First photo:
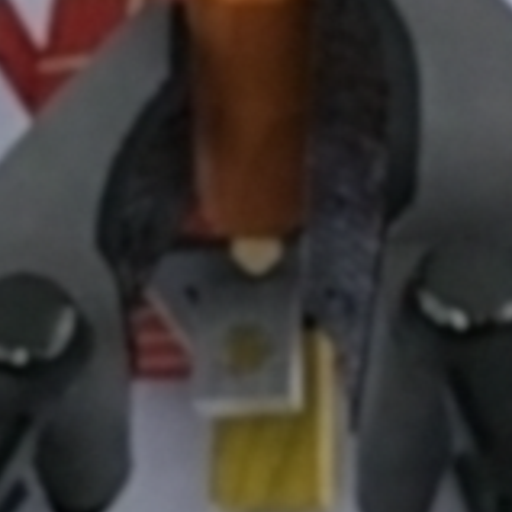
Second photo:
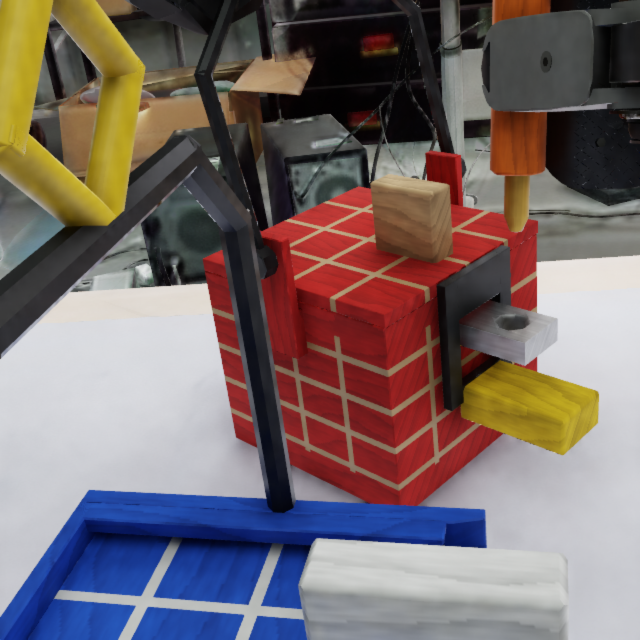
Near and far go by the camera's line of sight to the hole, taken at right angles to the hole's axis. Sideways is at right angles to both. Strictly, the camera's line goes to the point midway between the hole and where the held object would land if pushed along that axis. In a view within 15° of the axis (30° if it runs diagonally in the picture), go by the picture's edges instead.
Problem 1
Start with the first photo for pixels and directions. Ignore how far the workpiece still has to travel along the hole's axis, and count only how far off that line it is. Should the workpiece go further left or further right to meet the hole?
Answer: left
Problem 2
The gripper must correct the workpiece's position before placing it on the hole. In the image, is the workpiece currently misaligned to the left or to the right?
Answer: To the right
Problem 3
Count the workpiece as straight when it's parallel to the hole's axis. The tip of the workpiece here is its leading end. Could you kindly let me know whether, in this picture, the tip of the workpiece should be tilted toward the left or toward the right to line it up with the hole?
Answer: The tip should be tilted toward the right.
